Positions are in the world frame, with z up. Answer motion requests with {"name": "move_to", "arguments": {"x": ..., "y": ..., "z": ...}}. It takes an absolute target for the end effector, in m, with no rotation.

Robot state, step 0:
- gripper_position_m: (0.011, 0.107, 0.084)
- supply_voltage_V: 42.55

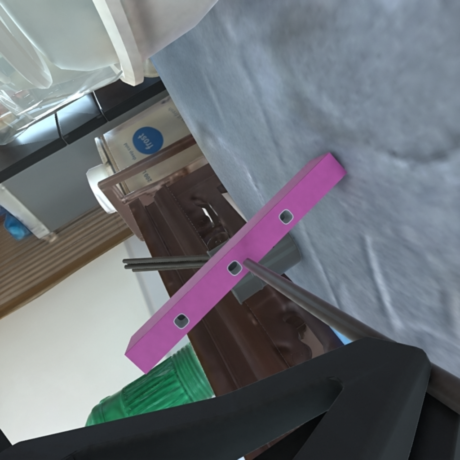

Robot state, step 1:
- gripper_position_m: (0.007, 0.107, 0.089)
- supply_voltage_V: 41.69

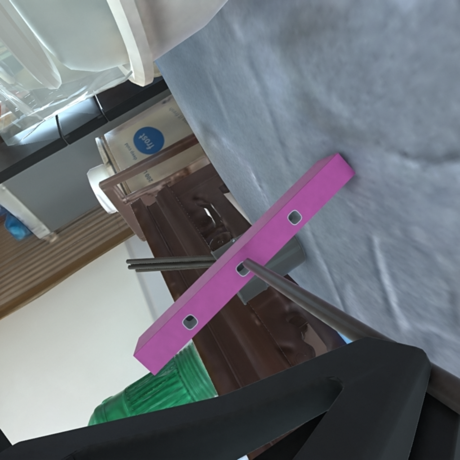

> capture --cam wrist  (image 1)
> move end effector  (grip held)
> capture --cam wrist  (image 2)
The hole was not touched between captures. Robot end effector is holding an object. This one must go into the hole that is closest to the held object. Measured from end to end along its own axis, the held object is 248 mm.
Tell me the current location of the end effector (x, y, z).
(0.007, 0.107, 0.089)

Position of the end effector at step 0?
(0.011, 0.107, 0.084)

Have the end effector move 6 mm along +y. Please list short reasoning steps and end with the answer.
Now at (0.007, 0.107, 0.089)
Move by (0.000, 0.006, 0.000)
x: 0.007 + 0.000 = 0.007
y: 0.107 + 0.006 = 0.113
z: 0.089 + 0.000 = 0.089
Final answer: {"name": "move_to", "arguments": {"x": 0.007, "y": 0.113, "z": 0.089}}
